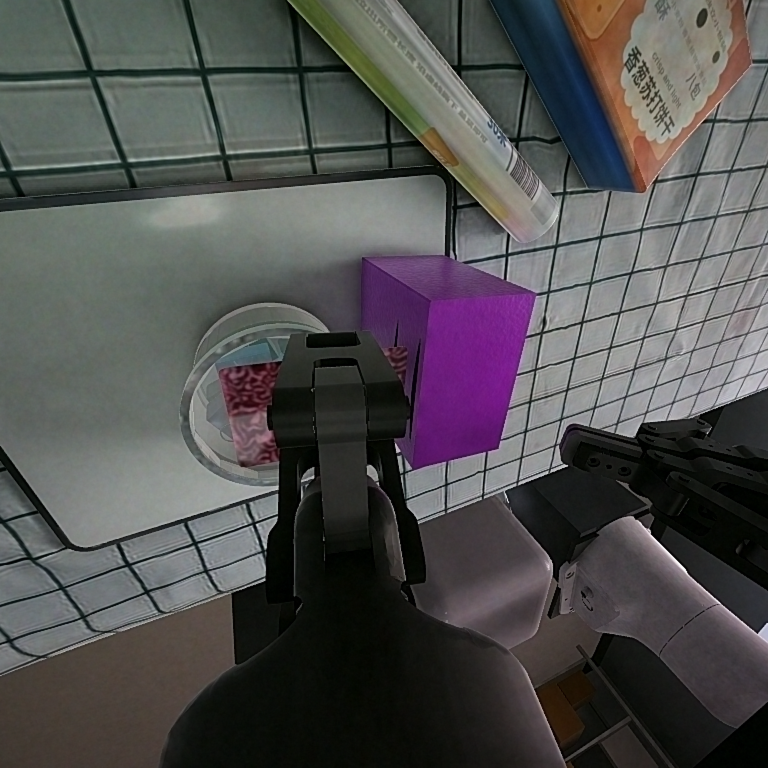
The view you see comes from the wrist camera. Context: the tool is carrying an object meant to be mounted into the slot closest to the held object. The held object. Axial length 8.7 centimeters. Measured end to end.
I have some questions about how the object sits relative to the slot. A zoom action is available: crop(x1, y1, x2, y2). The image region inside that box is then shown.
crop(120, 200, 460, 540)
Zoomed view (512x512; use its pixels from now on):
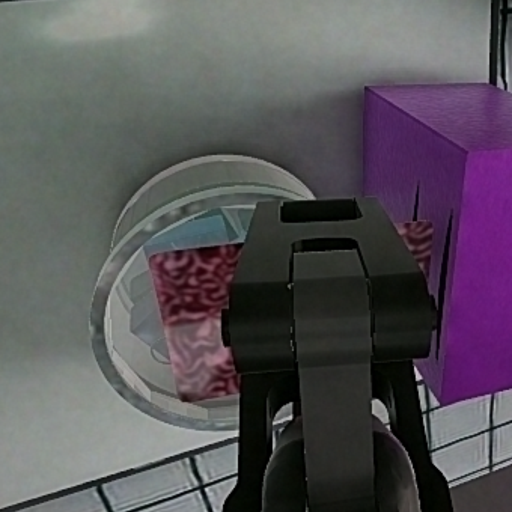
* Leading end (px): (428, 292)
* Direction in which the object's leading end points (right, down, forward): [0.95, -0.13, 0.27]
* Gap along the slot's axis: 5.0 mm
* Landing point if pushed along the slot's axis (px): (441, 290)
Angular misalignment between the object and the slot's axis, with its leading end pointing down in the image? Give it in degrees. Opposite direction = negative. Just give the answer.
1
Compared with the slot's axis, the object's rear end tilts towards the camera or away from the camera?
Away
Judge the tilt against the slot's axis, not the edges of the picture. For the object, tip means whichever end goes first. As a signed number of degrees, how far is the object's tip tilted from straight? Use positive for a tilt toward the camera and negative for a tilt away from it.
+4°
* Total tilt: 4 degrees
